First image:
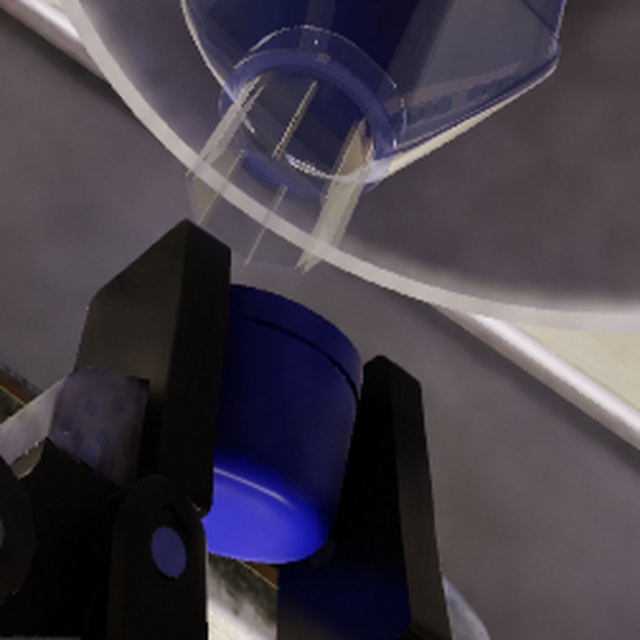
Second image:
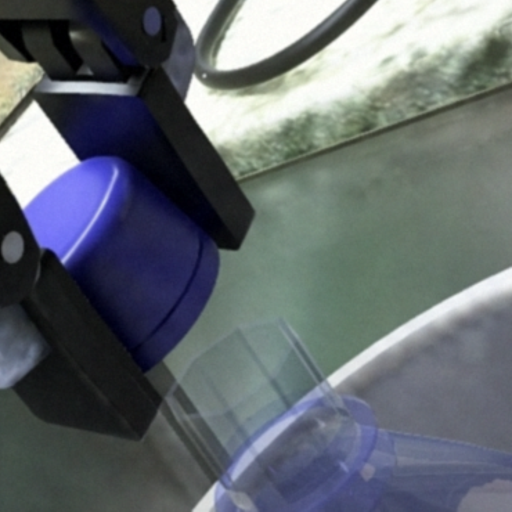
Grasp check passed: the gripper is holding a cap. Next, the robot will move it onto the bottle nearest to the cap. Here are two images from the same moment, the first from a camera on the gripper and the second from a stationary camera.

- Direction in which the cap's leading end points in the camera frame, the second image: [0.65, 0.66, 0.38]
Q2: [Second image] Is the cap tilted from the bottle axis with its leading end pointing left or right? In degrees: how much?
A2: Right, 11°
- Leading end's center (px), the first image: [252, 347]
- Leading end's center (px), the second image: [144, 311]
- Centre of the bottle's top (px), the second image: [230, 367]
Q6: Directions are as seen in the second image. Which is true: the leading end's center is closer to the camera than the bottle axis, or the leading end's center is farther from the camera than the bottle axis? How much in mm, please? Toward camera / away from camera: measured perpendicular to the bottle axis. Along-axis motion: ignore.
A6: Closer, 5.4 mm
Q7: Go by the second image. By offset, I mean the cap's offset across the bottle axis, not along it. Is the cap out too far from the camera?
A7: No
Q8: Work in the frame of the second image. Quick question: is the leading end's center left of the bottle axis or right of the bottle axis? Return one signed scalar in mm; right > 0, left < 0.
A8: -6.4
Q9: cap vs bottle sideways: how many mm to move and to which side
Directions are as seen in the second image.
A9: 6.4 mm, right
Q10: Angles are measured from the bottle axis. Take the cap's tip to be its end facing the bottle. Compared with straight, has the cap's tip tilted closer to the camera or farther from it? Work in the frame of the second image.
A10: Farther from the camera.
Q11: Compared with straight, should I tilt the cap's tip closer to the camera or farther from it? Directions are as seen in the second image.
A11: Closer to the camera.
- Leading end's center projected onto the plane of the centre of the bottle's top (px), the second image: [207, 402]
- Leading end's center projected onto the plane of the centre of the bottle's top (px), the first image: [298, 247]
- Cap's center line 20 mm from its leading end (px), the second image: [59, 233]
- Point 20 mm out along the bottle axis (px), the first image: [207, 309]
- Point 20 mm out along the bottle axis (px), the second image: [168, 276]
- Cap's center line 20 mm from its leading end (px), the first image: [212, 495]
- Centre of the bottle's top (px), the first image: [259, 212]
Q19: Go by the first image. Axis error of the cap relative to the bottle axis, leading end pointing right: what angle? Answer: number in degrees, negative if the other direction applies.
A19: -10
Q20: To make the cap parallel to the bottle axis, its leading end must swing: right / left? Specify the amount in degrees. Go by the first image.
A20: Right, 10°
